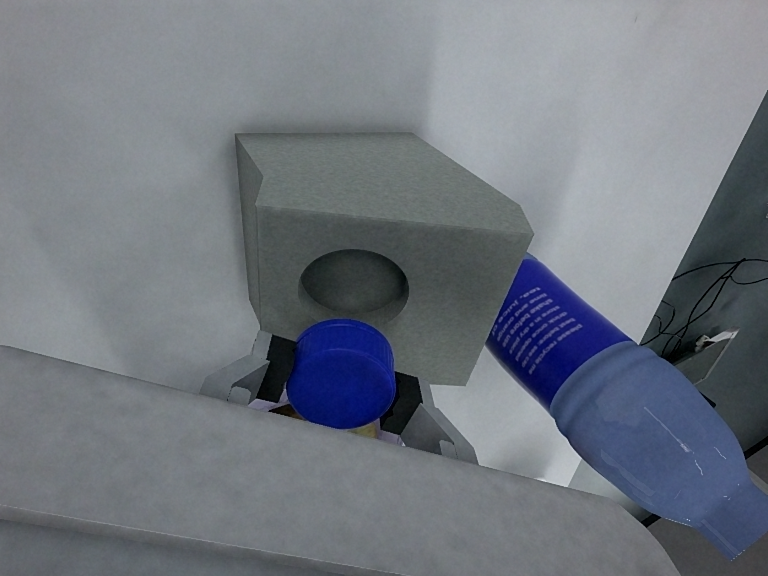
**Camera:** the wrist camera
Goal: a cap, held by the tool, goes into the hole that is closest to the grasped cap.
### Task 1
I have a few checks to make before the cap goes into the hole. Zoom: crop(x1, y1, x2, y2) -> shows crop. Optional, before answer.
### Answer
crop(240, 210, 470, 440)
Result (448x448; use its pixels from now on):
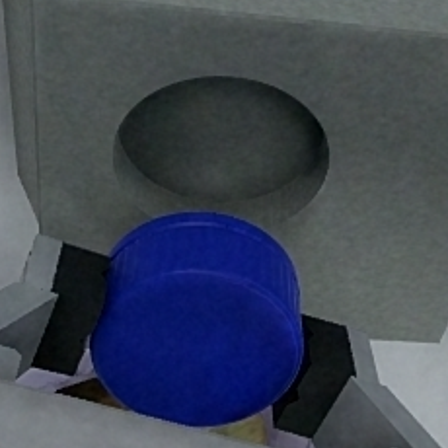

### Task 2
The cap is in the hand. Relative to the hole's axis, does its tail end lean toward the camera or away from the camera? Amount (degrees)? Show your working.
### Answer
If it were straight, the cap would be seen about 51° from end-on
It's seen about 39° from end-on
Its tail end leans 51 - 39 = 12° toward the camera, so its leading end points away from the camera
Answer: toward, 12°

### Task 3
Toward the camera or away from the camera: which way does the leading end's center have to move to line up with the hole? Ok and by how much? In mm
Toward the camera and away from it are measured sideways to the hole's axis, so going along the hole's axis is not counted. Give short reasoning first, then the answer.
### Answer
Leading end at (198, 293), hole at (221, 162)
Gap along the axis ≈ 20.8 mm
Pushed straight in, it lands at (200, 218)
Its miss has a component of 56.6 px away from the camera
Scale that way ≈ 3.34 px/mm
Offset = 56.6 / 3.34 = 16.9 mm
Answer: toward, 16.9 mm

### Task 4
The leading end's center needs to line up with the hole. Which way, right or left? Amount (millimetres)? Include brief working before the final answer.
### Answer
Leading end at (198, 293), hole at (221, 162)
Gap along the axis ≈ 20.8 mm
Pushed straight in, it lands at (200, 218)
Its miss has a component of 19.2 px left
Scale that way ≈ 4.7 px/mm
Offset = 19.2 / 4.7 = 4.1 mm
Answer: right, 4.1 mm

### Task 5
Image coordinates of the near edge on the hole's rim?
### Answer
(223, 75)

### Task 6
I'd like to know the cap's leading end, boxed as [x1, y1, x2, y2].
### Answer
[98, 210, 298, 368]

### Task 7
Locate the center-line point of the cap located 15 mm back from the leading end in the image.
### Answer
(196, 344)

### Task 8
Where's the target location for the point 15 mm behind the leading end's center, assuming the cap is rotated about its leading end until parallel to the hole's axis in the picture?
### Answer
(197, 355)
